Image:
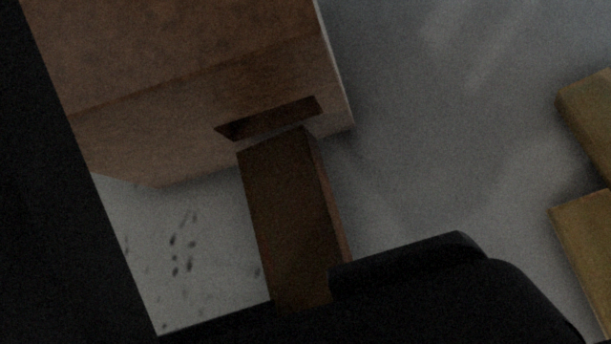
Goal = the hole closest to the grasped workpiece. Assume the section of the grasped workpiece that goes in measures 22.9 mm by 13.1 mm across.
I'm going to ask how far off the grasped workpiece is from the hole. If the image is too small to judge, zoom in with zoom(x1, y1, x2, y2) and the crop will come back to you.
zoom(110, 14, 440, 344)
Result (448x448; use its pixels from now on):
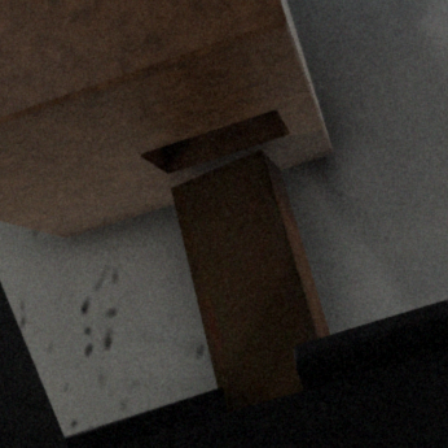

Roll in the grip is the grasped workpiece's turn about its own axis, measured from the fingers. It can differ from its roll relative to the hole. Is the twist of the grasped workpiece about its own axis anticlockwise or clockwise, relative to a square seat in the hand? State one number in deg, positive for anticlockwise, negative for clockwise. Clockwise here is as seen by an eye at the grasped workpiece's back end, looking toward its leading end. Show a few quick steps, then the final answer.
Across its leading end, its midline runs from (182, 196) to (271, 158)
Square in the fingers, that would run from (179, 194) to (273, 161)
So it's rolled about 8° anticlockwise
So: 8

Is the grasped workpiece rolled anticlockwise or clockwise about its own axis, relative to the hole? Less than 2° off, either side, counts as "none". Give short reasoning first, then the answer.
Across its leading end, its midline runs from (182, 196) to (271, 158)
Matched to the hole, that would run from (180, 194) to (273, 161)
So it's rolled about 7° anticlockwise
So: anticlockwise

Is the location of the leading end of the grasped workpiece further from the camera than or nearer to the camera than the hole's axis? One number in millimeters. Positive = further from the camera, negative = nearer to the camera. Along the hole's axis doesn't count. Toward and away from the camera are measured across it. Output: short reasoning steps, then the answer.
Leading end at (226, 178), hole at (218, 143)
Gap along the axis ≈ 3.8 mm
Pushed straight in, it lands at (221, 162)
Its miss has a component of 18.5 px further from the camera
Scale that way ≈ 1.32 px/mm
Offset = 18.5 / 1.32 = 14.0 mm
So: 14.0

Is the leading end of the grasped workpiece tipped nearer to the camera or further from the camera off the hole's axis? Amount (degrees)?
further, 12°

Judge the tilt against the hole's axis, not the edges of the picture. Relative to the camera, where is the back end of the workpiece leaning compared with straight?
Toward the camera

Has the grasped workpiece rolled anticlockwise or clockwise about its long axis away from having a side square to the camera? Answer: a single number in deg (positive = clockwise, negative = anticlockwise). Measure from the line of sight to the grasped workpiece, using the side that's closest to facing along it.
-16

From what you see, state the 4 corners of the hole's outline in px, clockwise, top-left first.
(138, 154), (277, 109), (290, 134), (167, 174)

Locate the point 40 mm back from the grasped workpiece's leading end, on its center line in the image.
(273, 348)

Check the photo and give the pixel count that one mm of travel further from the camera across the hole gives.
1.4

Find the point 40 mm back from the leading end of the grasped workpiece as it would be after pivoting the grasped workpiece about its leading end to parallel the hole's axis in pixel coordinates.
(274, 353)
